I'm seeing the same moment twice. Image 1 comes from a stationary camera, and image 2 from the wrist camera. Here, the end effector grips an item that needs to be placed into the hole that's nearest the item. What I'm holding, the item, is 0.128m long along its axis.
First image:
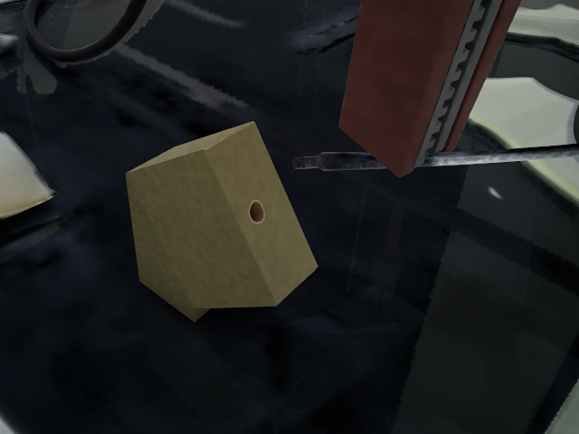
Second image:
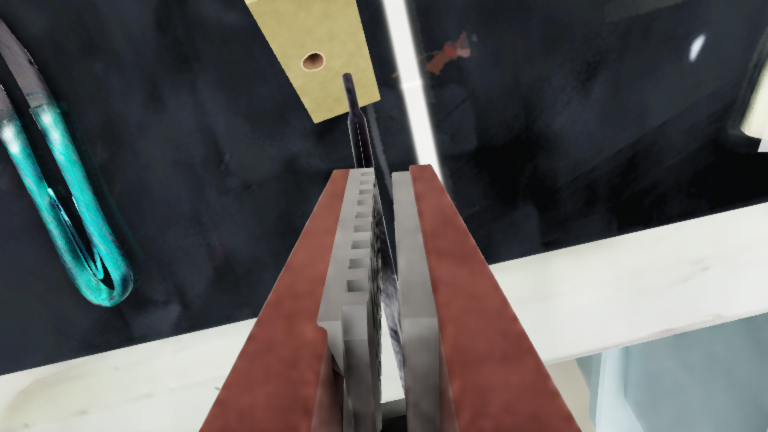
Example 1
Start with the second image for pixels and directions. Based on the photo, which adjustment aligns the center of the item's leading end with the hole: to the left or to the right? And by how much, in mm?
Left, 5.9 mm
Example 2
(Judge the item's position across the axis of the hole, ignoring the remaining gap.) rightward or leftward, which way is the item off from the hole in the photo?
rightward
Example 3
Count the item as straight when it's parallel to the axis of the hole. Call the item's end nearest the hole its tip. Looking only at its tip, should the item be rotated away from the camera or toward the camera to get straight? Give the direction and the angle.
Away from the camera, 6°
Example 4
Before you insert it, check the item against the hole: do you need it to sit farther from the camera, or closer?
Farther
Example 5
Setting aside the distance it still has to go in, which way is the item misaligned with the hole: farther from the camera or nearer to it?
Nearer
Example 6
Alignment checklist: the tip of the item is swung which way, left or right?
right
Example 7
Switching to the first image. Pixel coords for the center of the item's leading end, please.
(294, 163)
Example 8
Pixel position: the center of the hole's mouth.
(256, 212)
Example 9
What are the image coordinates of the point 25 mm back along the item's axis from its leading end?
(372, 158)
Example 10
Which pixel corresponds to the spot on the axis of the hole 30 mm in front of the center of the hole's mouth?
(345, 196)
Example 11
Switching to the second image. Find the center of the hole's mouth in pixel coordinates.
(313, 61)
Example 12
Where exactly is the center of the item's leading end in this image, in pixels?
(346, 75)
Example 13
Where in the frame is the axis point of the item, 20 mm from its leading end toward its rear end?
(367, 166)
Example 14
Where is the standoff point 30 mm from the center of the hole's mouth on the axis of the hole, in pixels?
(349, 172)
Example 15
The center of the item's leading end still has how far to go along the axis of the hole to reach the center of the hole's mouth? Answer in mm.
13.6 mm
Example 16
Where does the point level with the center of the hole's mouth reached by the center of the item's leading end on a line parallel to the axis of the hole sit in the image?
(329, 25)
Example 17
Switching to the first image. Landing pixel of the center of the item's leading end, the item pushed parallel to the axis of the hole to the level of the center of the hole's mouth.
(257, 172)
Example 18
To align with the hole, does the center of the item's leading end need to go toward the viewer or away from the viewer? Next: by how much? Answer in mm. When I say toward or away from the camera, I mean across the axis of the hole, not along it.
Toward, 3.4 mm
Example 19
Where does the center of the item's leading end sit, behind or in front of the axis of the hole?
Behind
